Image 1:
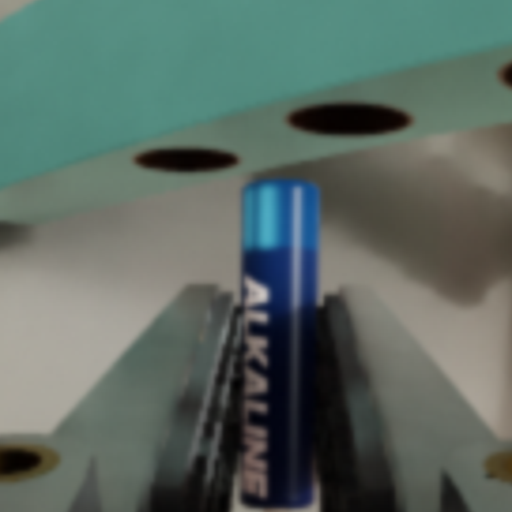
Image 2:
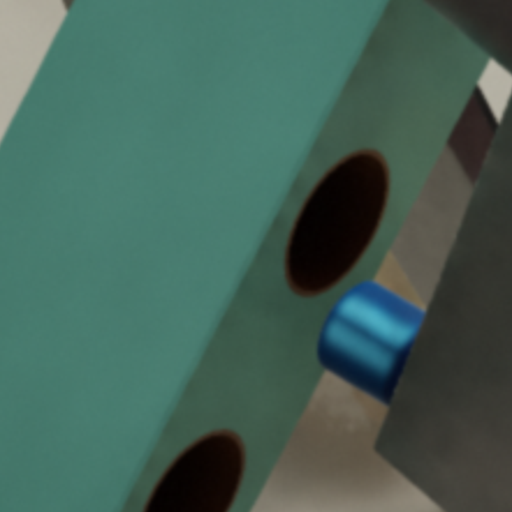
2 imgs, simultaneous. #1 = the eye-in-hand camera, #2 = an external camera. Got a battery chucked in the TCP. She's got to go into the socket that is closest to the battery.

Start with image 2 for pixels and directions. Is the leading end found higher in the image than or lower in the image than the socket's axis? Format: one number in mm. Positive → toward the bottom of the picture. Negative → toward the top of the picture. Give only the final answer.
+8.5
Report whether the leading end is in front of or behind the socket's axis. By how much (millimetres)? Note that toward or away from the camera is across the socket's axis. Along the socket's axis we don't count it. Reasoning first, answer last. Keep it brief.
Image 2: leading end at (345, 322), socket at (338, 223)
Image 1: leading end at (281, 184), socket at (349, 120)
Let g be the gap along the axis, d the offset away from image 2's camera, and s the offset downward in image 2
s ≈ 8.5 mm
In image 2 it looks 5.6 mm out along the axis: 0.88 g + 0.47 d - 0.01 s = 5.6
In image 1 it looks -9.1 mm across the axis (right is positive): 0.6 d - 0.8 s = -9.1
Solving: g = 8.5 mm, d = -3.8 mm
Answer: In front, 3.8 mm
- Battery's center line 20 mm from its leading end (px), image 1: (279, 332)
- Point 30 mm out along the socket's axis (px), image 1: (349, 343)
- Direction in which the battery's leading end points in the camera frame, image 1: [0.01, -0.99, -0.12]
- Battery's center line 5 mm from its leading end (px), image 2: (383, 345)
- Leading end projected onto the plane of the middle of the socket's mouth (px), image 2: (282, 286)
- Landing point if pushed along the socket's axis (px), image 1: (281, 125)
